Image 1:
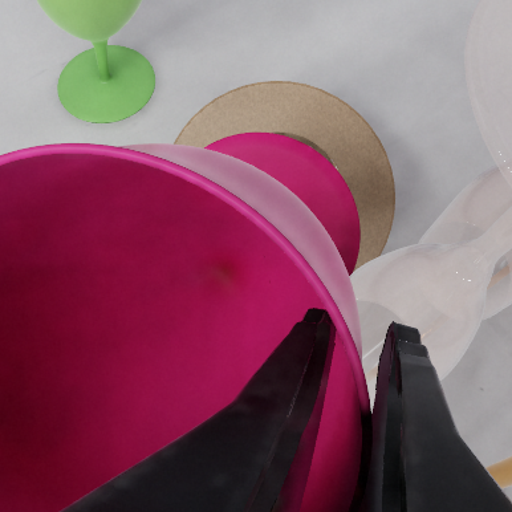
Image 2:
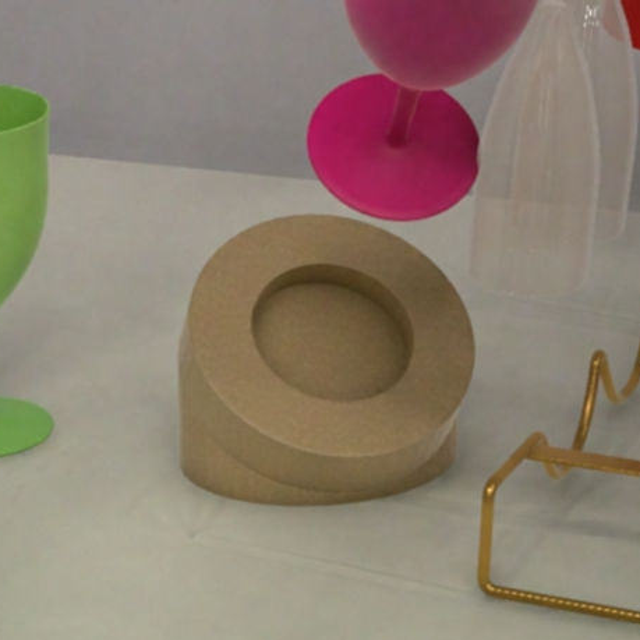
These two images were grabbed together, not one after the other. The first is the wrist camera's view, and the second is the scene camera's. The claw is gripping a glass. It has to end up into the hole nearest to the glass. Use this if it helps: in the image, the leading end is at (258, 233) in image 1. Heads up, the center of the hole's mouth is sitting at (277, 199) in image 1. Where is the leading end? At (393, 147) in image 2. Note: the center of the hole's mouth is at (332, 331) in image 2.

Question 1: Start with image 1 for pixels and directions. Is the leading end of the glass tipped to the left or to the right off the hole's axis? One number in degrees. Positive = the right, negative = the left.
6

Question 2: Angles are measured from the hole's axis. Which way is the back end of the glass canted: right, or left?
It's canted left.

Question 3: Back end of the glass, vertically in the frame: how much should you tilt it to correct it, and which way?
2°, up

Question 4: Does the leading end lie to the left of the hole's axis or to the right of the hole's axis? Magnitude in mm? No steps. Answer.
left, 2 mm

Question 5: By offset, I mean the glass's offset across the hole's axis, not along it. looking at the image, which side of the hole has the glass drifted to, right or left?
left

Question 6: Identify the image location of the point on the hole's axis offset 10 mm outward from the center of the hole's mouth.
(276, 201)

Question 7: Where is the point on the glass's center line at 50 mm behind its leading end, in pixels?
(232, 262)

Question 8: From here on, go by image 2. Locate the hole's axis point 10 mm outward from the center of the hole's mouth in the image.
(337, 319)

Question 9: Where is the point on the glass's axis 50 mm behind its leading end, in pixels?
(411, 80)

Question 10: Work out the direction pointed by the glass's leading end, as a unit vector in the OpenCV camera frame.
[-0.10, 0.48, 0.87]

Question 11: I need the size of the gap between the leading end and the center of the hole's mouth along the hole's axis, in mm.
142 mm

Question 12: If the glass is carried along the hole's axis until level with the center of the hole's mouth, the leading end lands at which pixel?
(328, 331)

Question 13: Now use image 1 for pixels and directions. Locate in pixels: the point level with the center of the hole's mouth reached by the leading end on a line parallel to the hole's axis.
(273, 198)

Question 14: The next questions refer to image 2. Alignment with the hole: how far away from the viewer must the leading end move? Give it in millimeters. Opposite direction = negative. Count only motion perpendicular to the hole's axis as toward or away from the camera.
1
